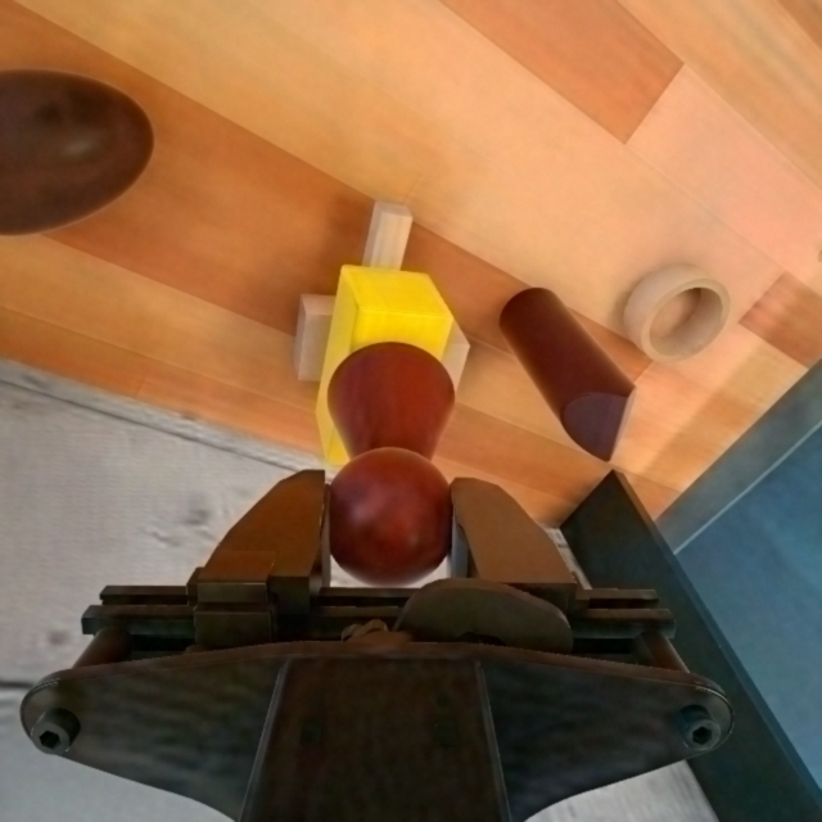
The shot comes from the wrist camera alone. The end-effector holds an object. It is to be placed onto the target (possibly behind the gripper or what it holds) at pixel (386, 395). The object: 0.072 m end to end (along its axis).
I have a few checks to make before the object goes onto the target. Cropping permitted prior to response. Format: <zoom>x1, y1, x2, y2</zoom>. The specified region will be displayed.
<zoom>140, 190, 590, 640</zoom>
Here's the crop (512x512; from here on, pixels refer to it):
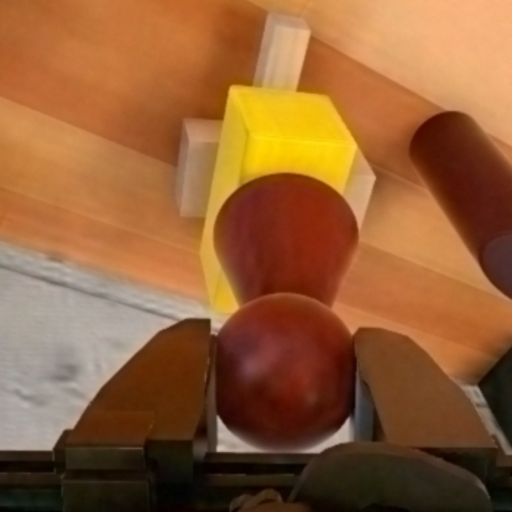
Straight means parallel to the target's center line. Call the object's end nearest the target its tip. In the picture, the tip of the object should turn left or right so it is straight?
left
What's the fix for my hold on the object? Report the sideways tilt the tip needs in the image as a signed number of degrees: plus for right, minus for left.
-10°
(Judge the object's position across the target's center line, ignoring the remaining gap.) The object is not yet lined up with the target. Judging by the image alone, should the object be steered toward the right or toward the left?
Toward the left
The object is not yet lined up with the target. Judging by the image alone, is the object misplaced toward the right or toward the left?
Toward the right
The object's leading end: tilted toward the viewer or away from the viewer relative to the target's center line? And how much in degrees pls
Away, 11°
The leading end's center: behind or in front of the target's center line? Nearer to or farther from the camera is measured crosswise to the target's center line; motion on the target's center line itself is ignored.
In front
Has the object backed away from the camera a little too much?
No
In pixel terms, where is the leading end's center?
[286, 237]
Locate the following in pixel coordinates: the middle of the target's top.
[281, 234]
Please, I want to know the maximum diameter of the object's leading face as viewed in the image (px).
145 px
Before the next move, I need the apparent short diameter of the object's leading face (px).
126 px
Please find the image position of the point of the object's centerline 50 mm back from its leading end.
[284, 354]
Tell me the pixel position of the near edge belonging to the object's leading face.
[265, 173]
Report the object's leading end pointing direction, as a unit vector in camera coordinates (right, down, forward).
[-0.02, -0.51, 0.86]
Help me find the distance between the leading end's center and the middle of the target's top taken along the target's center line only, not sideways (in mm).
5.5 mm
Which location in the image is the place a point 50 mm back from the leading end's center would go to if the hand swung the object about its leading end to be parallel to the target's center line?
[335, 373]
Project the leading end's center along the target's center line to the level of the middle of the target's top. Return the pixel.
[281, 225]
